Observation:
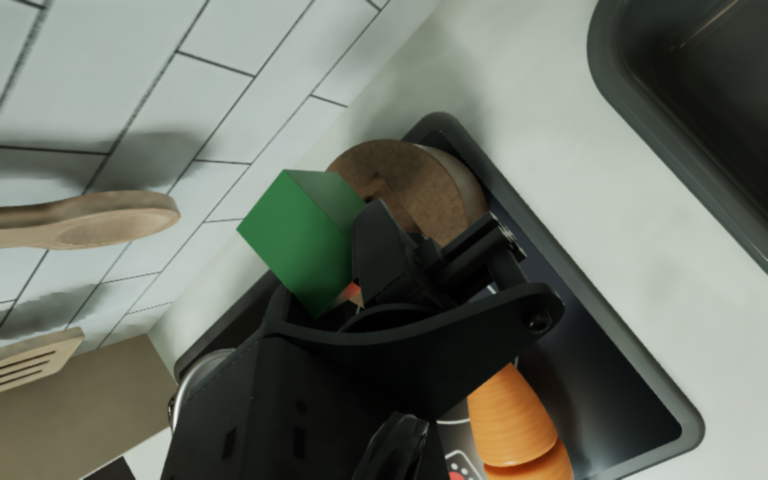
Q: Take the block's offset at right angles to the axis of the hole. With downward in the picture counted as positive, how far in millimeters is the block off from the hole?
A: -1 mm
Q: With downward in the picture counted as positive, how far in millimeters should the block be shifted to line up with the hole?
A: +1 mm
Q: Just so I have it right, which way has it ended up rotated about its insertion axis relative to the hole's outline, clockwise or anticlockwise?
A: Anticlockwise
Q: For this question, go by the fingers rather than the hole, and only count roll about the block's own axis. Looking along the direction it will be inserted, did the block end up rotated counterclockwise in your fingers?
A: Yes
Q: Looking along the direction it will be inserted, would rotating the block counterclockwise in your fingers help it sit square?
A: No
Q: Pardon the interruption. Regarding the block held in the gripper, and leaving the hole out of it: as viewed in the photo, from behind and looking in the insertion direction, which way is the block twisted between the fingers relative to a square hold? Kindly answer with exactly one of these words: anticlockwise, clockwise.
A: anticlockwise
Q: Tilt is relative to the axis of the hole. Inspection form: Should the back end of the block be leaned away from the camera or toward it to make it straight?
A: The back end should be leaned 6° away from the camera.
